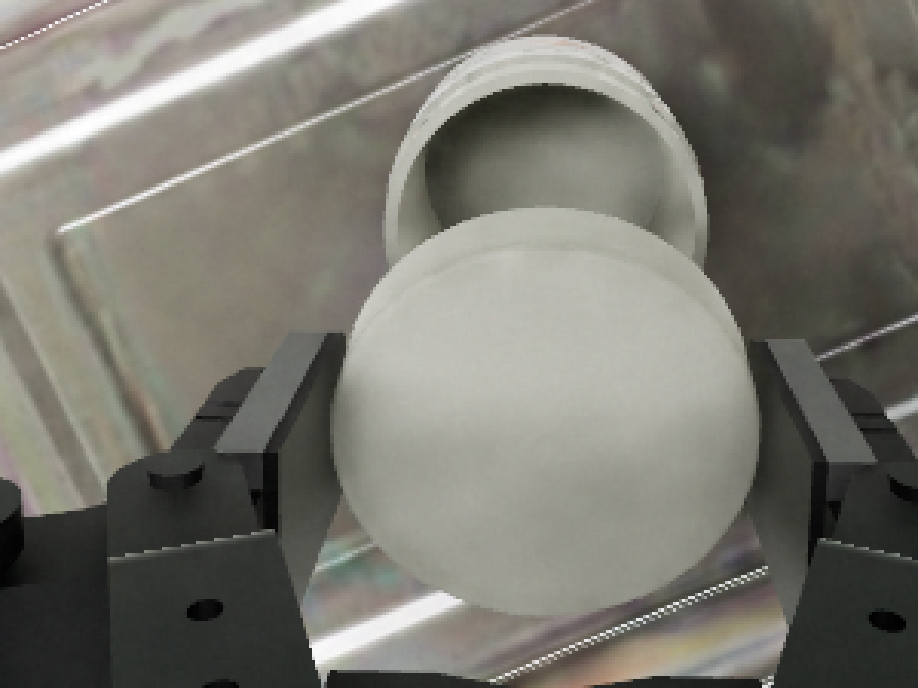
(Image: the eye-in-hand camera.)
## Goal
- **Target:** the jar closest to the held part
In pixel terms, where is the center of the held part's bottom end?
(546, 390)

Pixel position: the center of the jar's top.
(546, 230)

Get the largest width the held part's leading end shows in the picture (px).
403 px

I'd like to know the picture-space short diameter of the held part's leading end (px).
349 px

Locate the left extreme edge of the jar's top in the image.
(382, 235)

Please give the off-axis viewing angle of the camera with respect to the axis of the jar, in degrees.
14°

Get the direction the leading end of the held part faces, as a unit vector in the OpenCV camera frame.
[0.00, -0.30, 0.95]

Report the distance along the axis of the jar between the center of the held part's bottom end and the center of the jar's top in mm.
Hard to tell from nearly end-on: probably 0 to 17 mm. A look from the side would help.

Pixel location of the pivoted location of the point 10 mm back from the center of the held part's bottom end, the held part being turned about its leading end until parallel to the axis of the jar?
(546, 422)

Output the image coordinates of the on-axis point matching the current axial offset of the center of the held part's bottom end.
(547, 256)

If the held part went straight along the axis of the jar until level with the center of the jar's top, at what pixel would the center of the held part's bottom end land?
(545, 354)

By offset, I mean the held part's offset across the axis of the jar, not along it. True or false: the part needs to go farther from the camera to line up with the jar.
False

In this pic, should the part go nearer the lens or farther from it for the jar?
Nearer

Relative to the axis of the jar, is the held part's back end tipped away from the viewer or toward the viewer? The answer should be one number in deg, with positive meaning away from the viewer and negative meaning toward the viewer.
11

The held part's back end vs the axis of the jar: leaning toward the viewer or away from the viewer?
Away
